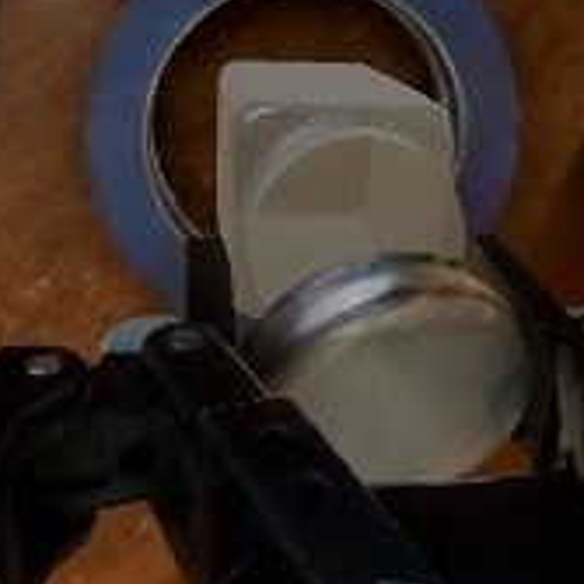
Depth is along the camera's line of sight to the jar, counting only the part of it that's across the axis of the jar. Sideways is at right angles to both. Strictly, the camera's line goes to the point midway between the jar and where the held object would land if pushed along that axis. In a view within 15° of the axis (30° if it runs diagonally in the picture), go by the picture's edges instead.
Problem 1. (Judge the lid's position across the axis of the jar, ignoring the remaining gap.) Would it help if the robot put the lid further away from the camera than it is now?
No

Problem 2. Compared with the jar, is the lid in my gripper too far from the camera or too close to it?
It's too far from the camera.

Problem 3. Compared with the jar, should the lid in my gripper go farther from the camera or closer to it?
It should go closer to the camera.

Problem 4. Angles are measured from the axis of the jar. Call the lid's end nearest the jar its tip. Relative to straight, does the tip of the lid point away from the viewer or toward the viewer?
toward
